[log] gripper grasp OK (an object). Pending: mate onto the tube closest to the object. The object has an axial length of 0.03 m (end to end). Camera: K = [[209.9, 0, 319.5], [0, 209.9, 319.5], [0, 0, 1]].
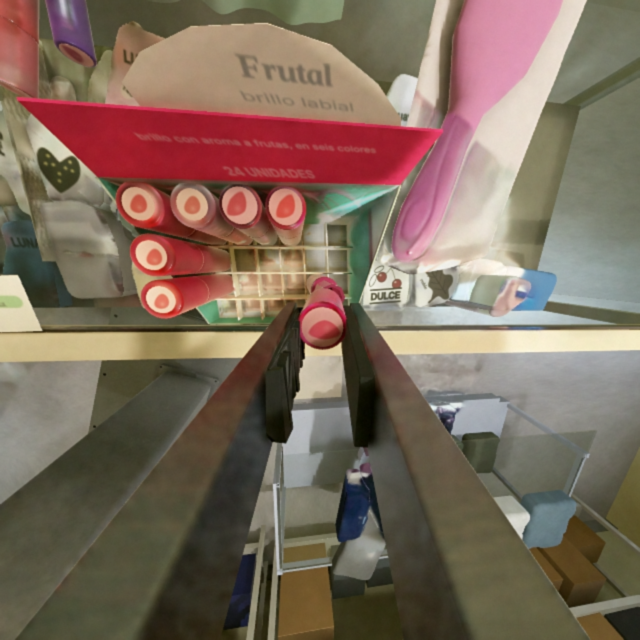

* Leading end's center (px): (323, 306)
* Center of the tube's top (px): (332, 297)
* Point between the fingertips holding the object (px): (323, 326)
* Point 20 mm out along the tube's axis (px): (340, 304)
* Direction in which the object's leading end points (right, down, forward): [0.03, -0.29, 0.96]
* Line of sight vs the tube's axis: 13°
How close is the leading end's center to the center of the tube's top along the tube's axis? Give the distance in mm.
Unclear when looking along the axis: about 0 to 10 mm. A side view would settle it.
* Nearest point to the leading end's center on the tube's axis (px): (333, 298)
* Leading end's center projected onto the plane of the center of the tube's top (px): (322, 304)
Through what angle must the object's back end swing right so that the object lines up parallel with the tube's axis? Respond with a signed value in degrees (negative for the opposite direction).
8
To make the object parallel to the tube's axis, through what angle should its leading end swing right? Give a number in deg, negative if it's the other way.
-8
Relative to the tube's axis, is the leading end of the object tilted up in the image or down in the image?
Up
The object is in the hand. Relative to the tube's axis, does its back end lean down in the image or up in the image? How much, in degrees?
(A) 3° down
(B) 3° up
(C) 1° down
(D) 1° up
A
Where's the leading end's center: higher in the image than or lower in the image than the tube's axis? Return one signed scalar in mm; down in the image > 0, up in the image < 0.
3.6
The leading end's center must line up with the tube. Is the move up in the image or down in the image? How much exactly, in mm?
Up, 3.6 mm
